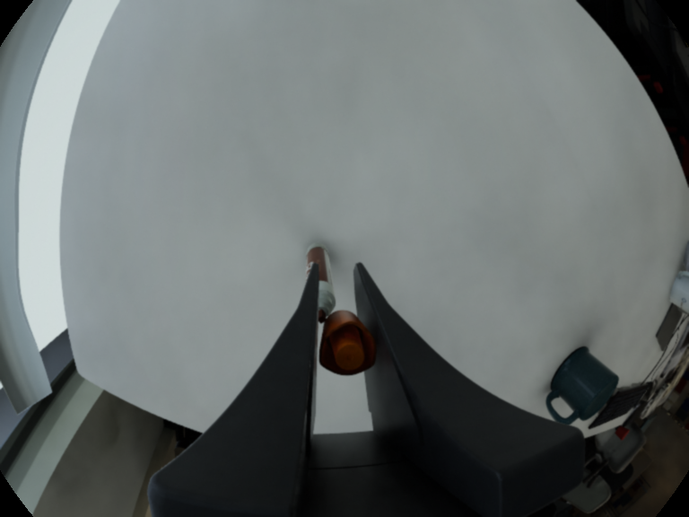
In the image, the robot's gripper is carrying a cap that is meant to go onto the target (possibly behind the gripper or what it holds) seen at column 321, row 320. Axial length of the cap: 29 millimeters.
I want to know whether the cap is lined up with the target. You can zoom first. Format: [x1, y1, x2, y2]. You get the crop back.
[310, 240, 460, 390]
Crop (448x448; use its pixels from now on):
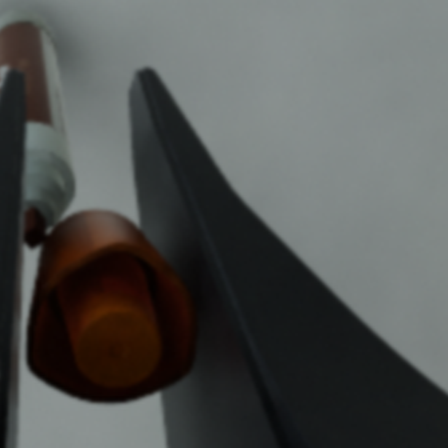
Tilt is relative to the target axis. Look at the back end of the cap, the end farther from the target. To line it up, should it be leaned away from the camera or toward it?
Away
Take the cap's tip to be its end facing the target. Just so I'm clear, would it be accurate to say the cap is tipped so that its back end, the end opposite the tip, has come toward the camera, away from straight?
Yes
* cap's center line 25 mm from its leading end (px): [114, 336]
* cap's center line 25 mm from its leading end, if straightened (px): [118, 380]
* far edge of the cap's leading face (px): [101, 312]
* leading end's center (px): [94, 262]
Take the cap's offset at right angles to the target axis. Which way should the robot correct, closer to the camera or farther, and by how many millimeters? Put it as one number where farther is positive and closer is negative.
+9.6 mm
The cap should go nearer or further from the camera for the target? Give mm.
Further, 9.6 mm.
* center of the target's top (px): [33, 238]
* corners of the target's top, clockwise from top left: [18, 237], [35, 225], [49, 239], [32, 251]
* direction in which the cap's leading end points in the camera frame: [-0.09, -0.08, 0.99]
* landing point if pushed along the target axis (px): [79, 182]
